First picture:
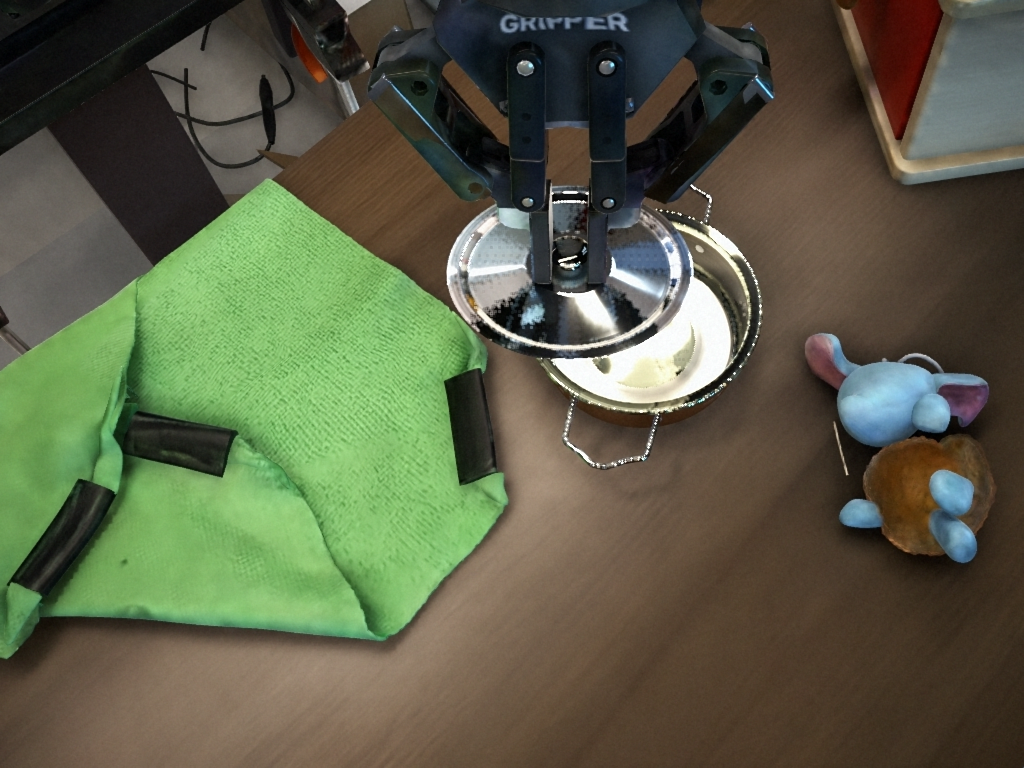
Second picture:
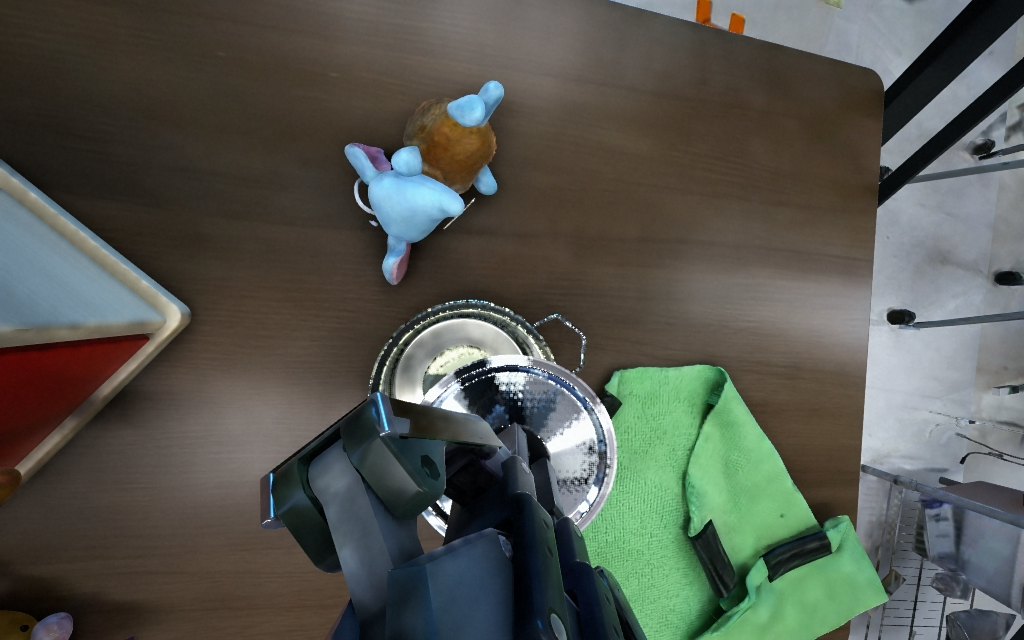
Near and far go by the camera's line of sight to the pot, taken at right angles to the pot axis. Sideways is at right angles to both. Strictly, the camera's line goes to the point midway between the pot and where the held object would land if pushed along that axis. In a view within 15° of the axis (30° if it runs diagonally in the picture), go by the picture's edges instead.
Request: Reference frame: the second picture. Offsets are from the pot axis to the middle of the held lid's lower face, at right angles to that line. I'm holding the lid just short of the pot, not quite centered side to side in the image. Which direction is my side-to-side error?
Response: Rightward.

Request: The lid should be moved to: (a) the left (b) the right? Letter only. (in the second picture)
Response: a

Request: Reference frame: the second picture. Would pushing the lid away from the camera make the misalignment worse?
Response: Yes

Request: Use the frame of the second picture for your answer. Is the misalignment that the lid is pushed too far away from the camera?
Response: Yes

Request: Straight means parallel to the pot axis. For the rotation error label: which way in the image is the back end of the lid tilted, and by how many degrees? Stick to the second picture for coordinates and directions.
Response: Left, 13°

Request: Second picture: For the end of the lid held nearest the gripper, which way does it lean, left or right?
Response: left

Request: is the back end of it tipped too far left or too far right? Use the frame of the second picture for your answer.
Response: left
